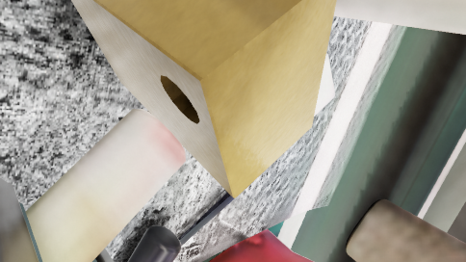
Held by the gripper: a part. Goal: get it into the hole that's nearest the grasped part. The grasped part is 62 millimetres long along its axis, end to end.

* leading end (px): [163, 130]
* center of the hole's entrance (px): [179, 99]
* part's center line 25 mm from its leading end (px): [49, 246]
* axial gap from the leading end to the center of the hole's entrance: 10.4 mm
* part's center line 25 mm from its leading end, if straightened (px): [38, 231]
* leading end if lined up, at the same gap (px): [146, 126]
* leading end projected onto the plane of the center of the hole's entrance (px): [208, 94]
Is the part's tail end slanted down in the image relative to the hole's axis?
yes
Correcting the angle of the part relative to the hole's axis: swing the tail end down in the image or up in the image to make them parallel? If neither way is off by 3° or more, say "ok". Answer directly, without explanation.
up
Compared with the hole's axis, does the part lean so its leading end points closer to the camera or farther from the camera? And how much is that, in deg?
farther, 1°
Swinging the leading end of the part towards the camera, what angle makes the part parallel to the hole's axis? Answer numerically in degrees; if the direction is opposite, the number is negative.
1
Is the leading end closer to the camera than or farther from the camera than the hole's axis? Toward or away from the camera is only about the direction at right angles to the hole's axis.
closer
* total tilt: 6°
